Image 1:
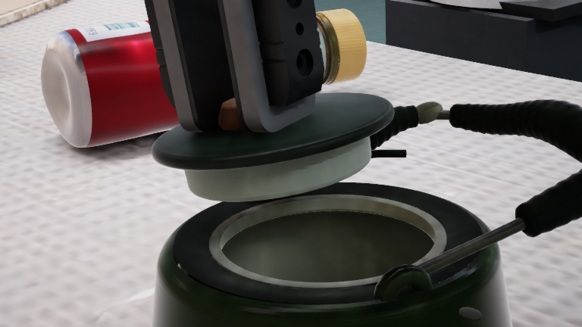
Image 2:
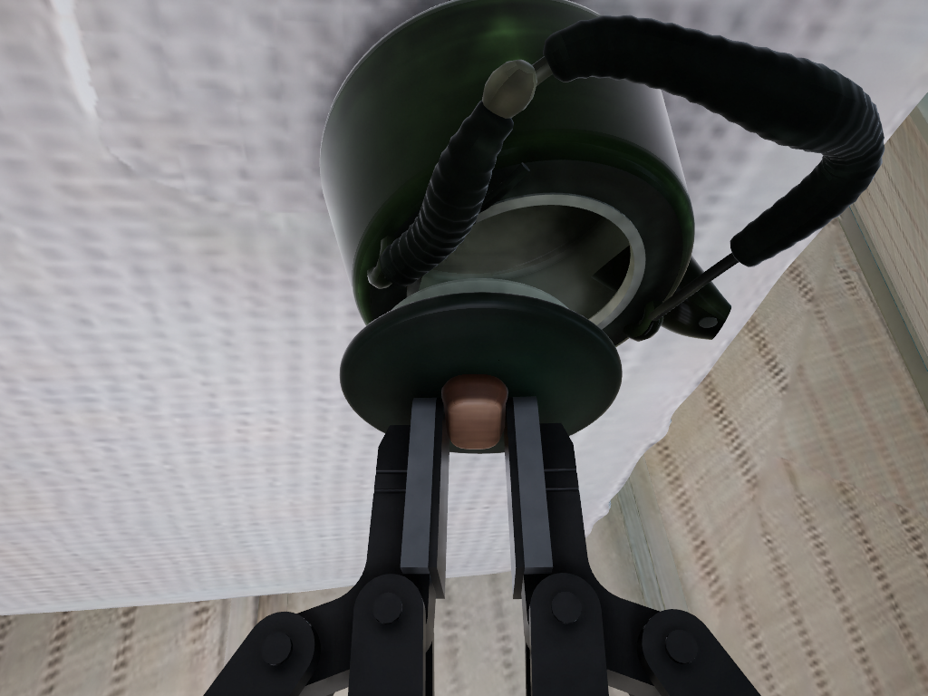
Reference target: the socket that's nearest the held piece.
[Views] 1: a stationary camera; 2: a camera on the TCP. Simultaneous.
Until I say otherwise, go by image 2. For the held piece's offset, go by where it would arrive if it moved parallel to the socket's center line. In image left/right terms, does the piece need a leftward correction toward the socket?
No
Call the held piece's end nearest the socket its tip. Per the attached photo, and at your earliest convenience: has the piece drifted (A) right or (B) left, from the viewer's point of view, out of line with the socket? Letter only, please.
B
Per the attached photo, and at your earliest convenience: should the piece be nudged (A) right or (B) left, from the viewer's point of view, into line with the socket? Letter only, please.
A
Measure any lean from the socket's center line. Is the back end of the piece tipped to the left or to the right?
left
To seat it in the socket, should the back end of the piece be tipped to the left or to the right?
right
